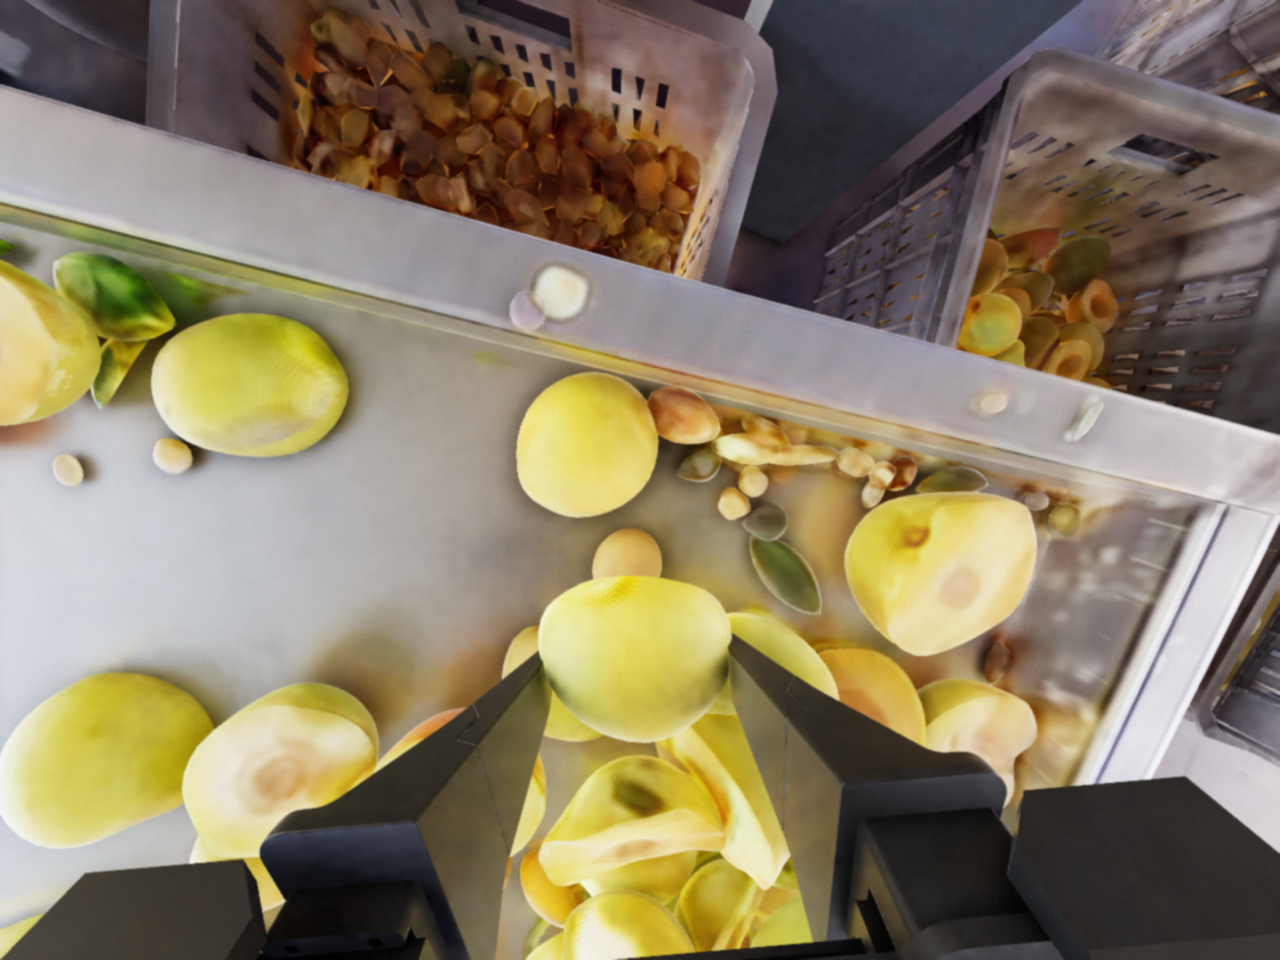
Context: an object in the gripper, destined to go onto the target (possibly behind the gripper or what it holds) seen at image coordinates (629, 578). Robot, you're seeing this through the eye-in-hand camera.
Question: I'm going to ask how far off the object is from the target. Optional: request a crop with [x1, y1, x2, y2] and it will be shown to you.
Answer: [470, 490, 780, 800]
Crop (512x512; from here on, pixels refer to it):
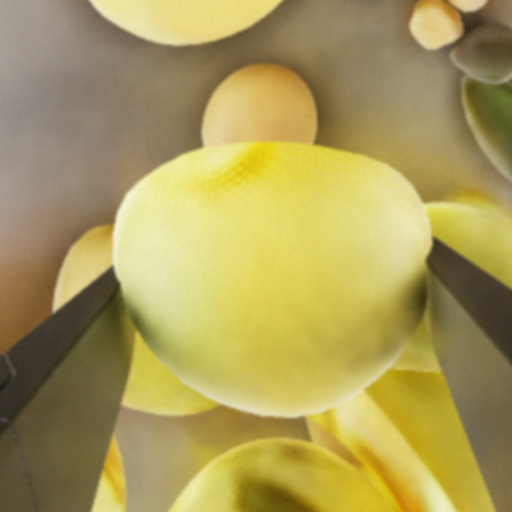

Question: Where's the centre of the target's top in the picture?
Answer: (263, 146)

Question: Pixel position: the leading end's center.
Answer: (271, 242)

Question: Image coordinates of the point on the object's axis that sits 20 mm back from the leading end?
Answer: (275, 331)

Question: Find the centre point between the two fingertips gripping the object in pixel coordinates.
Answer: (277, 262)

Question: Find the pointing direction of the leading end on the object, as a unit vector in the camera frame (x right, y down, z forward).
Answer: [-0.05, -0.50, 0.86]

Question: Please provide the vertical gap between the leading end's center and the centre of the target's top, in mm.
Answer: 33

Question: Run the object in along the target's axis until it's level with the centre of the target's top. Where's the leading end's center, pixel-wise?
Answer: (259, 172)

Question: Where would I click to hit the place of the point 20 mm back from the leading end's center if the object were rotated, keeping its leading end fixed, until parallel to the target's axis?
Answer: (281, 302)

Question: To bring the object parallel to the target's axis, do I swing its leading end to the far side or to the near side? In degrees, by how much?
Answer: 19° to the far side

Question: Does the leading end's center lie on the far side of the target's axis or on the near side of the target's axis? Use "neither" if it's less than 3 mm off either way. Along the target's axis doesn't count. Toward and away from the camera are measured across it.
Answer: Far side

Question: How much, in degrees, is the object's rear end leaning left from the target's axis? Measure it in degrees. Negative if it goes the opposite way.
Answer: 6

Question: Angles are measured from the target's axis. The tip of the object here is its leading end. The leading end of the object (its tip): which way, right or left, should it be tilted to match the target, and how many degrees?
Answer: Left, 6°

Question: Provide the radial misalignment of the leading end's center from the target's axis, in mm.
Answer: 7
